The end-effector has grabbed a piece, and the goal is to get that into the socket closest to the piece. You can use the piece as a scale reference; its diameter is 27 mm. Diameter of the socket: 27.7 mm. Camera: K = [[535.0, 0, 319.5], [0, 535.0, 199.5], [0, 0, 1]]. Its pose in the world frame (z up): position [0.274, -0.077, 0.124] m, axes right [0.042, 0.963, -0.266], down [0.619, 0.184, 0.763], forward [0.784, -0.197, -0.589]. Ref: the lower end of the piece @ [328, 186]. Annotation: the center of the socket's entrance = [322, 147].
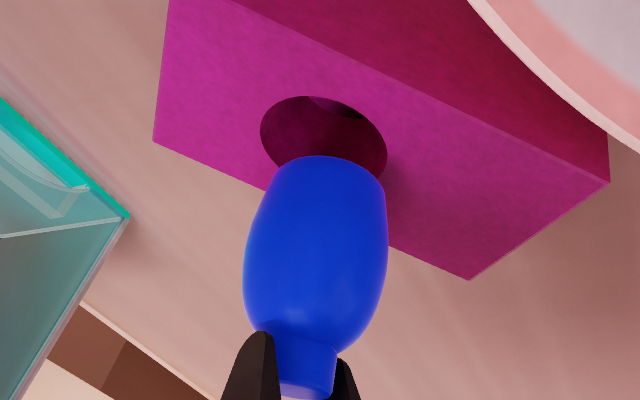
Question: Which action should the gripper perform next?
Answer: Swing the piece's back end 7° to the left and 4° nearer to the camera, pivoting on its leading end. Shift the piece 4.0 mm to the left and 2.0 mm nearer to the camera. Then guide it straight in.
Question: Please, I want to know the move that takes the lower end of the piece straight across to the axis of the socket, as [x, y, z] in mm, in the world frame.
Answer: [-2.9, -3.4, 0.0]
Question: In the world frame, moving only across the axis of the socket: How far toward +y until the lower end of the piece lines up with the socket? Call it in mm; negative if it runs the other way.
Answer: -3.4
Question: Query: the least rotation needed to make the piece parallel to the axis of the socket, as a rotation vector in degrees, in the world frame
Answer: [6, -6, 0]
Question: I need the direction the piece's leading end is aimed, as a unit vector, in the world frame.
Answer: [-0.11, -0.11, -0.99]
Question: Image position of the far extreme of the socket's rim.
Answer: [309, 185]
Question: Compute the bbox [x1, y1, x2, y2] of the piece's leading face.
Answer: [273, 152, 385, 216]
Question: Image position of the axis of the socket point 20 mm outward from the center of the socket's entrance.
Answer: [294, 222]
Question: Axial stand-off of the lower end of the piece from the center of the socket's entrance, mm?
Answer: 7.8 mm
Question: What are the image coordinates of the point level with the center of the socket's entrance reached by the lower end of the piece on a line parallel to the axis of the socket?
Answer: [338, 159]
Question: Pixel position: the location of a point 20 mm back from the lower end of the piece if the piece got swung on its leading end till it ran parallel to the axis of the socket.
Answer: [300, 268]
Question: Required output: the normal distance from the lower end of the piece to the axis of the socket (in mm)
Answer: 4.5 mm
